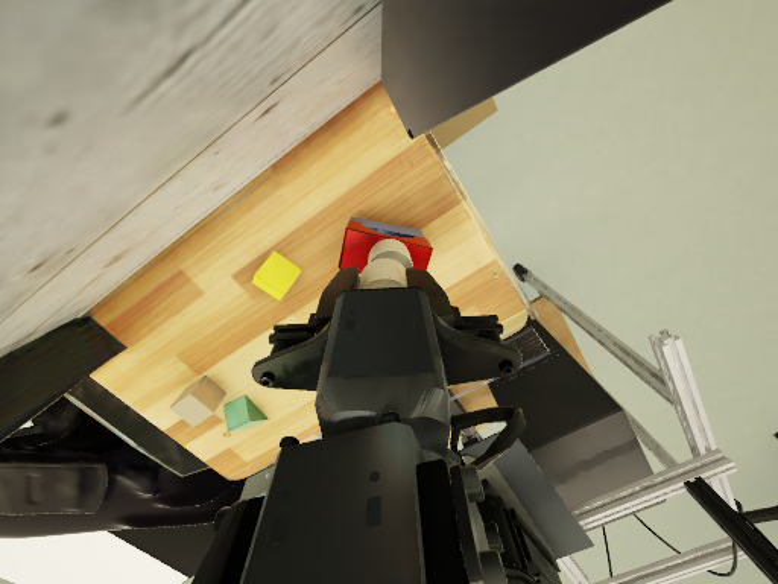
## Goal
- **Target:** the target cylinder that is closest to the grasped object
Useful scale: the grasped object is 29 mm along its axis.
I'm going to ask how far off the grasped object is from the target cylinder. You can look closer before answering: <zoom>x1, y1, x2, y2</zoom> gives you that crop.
<zoom>320, 180, 480, 340</zoom>
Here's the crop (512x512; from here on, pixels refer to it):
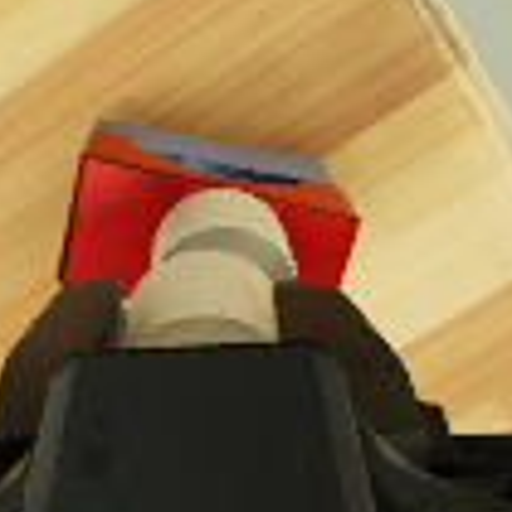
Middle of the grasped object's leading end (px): (205, 322)
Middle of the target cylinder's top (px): (225, 299)
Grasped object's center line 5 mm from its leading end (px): (206, 333)
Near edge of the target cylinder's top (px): (220, 225)
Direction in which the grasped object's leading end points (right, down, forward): [-0.02, -0.43, 0.90]
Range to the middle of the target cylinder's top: 18.5 cm
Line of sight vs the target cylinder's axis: 20°

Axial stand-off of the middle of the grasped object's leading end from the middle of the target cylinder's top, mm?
Hard to tell at this size: roughly 3 to 23 mm. A closer look would help.
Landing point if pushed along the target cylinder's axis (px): (205, 309)

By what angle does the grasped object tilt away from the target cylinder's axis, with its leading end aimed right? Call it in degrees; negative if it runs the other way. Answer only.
1

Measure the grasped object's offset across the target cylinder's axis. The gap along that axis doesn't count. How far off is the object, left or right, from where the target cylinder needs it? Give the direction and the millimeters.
3.8 mm left

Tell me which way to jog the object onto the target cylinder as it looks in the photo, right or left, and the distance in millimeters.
Right, 3.8 millimeters

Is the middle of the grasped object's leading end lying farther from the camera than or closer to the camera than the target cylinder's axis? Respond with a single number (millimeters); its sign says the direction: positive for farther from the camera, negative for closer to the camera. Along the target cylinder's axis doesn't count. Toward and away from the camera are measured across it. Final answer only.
1.7

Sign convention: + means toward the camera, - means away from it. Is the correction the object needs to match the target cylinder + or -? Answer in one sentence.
The correction is +.
